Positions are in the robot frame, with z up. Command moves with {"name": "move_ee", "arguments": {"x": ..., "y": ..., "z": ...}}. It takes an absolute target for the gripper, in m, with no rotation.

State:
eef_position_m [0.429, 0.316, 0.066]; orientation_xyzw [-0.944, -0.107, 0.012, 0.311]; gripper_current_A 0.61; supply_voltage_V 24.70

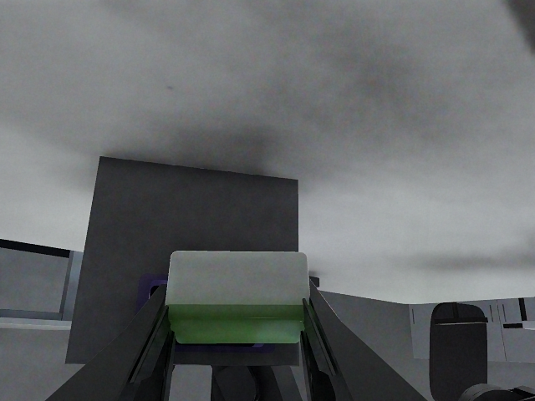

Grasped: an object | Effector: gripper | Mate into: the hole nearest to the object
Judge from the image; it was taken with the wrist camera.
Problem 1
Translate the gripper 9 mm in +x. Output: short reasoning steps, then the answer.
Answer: Now at [0.429, 0.316, 0.066]
Move by [0.009, 0.000, 0.000]
x: 0.429 + 0.009 = 0.438
y: 0.316 + 0.000 = 0.316
z: 0.066 + 0.000 = 0.066
Answer: {"name": "move_ee", "arguments": {"x": 0.438, "y": 0.316, "z": 0.066}}

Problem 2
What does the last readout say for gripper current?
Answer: 0.61 A
